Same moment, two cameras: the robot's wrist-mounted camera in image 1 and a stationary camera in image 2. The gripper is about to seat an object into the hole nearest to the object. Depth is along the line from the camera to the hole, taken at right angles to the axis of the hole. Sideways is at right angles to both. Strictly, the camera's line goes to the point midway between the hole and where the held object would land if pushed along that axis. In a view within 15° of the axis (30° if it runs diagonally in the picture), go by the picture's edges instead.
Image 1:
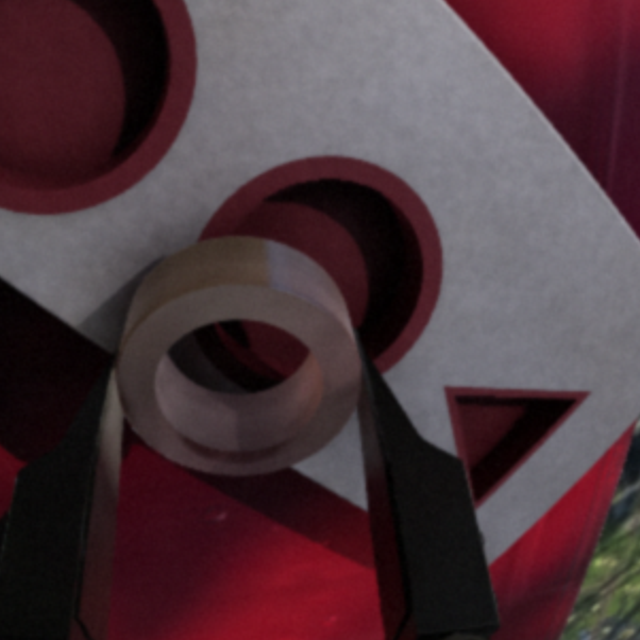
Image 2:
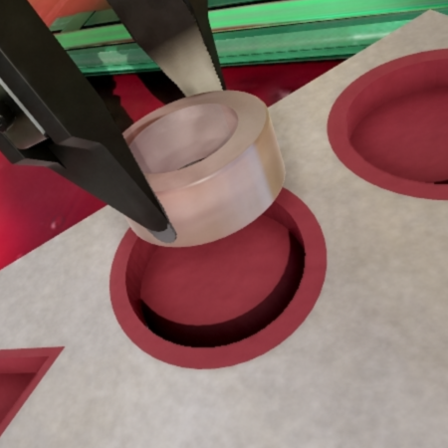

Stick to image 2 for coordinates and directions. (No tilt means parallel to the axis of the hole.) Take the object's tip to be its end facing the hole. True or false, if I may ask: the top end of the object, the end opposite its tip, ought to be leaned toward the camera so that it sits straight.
True
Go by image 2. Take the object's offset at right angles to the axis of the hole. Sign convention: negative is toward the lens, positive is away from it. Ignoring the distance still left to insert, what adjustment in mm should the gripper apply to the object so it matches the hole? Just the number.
-17
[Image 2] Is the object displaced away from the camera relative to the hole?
Yes
